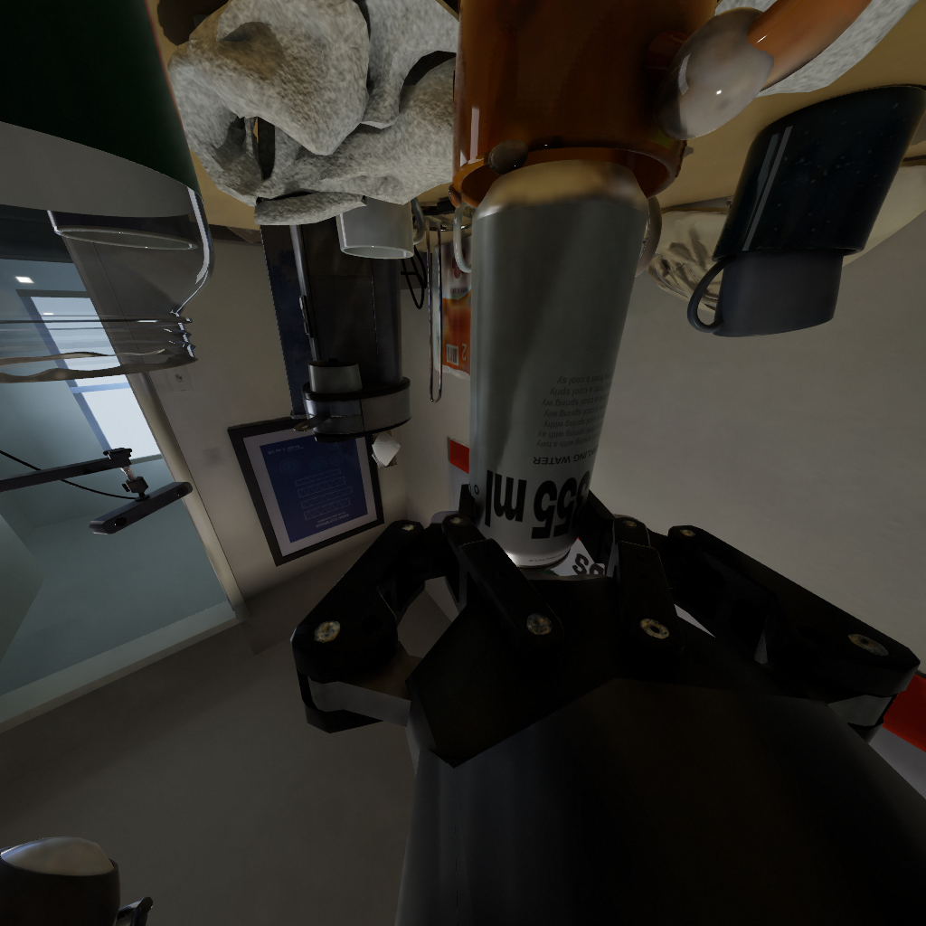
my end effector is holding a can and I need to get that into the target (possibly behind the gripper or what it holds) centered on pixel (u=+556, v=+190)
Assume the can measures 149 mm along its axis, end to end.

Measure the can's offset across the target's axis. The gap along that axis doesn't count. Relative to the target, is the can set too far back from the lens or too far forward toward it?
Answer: Too far forward toward the lens, 31.4 mm.
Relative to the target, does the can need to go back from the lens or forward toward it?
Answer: Back from the lens, 31.4 mm.
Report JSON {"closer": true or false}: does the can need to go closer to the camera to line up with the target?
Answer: {"closer": false}
